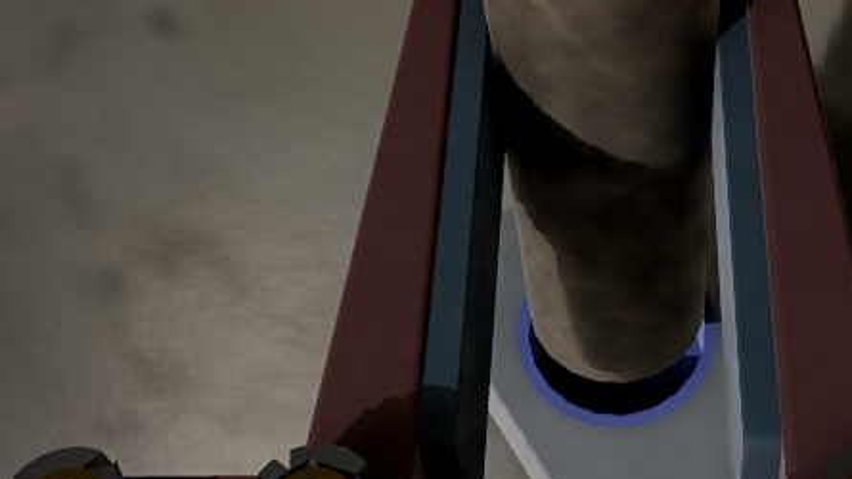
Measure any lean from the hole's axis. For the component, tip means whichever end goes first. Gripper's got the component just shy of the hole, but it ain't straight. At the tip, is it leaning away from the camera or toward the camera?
Toward
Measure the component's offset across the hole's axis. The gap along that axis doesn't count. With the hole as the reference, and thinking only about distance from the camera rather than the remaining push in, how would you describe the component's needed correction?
Further from the camera
